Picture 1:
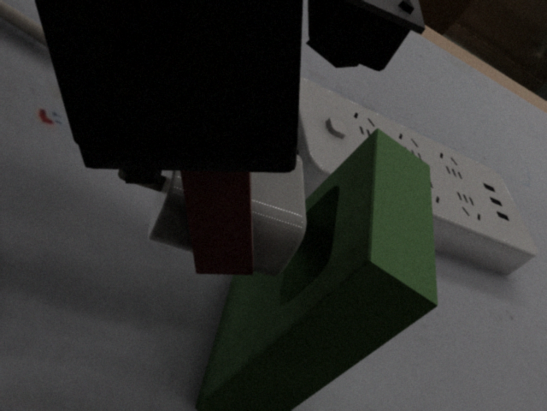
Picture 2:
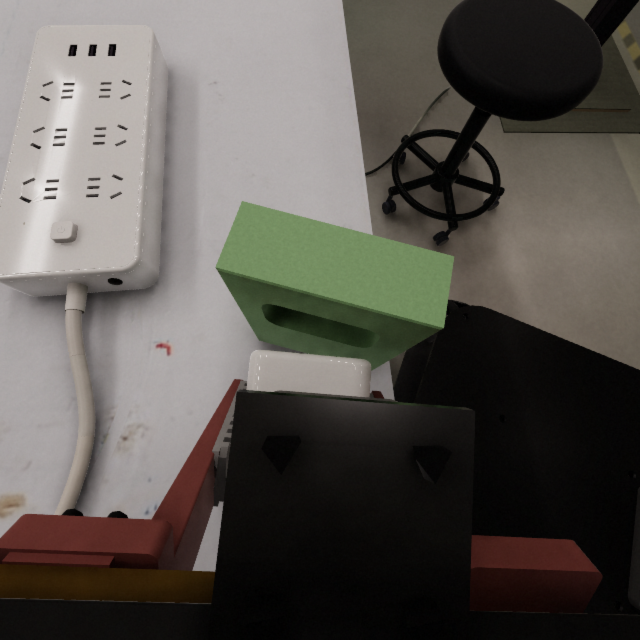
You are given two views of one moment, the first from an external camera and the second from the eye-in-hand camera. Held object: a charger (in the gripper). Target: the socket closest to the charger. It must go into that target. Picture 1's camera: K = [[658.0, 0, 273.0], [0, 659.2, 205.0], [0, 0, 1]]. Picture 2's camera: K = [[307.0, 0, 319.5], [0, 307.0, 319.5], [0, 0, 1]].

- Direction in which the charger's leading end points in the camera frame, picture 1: [0.92, 0.30, 0.27]
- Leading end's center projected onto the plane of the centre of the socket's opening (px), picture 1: (319, 234)
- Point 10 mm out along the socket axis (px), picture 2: (313, 349)
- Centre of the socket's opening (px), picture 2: (319, 327)
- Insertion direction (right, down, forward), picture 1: [0.81, 0.53, 0.25]
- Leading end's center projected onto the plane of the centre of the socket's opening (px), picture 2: (320, 324)
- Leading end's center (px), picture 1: (290, 215)

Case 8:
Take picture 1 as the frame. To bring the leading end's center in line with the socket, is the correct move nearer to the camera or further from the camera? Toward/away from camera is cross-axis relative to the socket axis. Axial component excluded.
Further
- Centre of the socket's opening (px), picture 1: (309, 243)

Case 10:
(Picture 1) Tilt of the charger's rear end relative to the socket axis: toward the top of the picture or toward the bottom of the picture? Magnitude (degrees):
15° down

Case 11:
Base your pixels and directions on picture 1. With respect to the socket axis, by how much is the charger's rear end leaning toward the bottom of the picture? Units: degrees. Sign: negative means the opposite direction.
15
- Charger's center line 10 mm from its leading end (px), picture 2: (309, 379)
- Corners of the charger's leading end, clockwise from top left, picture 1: (303, 150), (310, 234), (277, 285), (275, 199)
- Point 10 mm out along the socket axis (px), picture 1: (288, 229)

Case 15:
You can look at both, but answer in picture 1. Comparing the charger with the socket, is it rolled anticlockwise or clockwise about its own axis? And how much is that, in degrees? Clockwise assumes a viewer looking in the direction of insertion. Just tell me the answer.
2° anticlockwise

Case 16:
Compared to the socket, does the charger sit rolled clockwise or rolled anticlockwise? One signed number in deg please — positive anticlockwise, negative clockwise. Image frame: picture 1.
2
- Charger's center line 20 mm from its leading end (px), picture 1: (240, 198)
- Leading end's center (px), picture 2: (312, 354)
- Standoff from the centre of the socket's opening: 13.4 mm
